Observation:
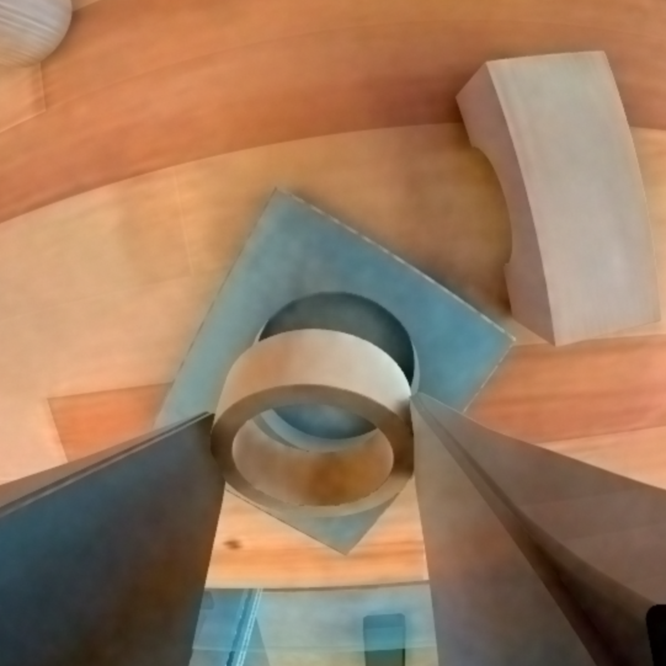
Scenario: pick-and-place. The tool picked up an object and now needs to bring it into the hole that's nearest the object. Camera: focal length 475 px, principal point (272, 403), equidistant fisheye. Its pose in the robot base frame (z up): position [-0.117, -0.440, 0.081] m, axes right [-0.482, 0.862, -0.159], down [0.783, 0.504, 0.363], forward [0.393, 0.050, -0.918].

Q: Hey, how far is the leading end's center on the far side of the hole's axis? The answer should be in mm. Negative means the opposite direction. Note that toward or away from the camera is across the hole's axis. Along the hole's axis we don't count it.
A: 2
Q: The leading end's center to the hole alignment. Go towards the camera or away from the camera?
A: towards
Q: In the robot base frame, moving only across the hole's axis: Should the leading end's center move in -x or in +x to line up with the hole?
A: -x
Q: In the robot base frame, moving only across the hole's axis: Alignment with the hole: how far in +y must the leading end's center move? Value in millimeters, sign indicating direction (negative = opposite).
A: 1
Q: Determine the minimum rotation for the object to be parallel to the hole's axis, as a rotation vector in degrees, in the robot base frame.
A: [12, -20, 0]
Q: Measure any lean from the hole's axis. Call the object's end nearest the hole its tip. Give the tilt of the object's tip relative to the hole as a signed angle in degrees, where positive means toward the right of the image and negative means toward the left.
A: -4°
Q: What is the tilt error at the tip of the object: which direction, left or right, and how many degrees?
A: Left, 4°
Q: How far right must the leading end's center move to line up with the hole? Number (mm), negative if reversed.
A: 3
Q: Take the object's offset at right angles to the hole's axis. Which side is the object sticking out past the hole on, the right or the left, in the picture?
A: left
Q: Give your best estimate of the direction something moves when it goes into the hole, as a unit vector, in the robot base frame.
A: [0.00, 0.00, -1.00]
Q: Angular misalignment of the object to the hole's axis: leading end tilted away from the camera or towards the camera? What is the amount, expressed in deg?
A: 23° towards
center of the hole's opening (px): (333, 377)
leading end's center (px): (317, 405)
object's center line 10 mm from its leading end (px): (313, 441)
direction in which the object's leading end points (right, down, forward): [0.13, -0.70, 0.70]
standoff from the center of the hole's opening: 13 mm
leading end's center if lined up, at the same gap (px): (330, 397)
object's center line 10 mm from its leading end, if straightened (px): (313, 424)
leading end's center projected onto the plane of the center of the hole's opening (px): (321, 385)
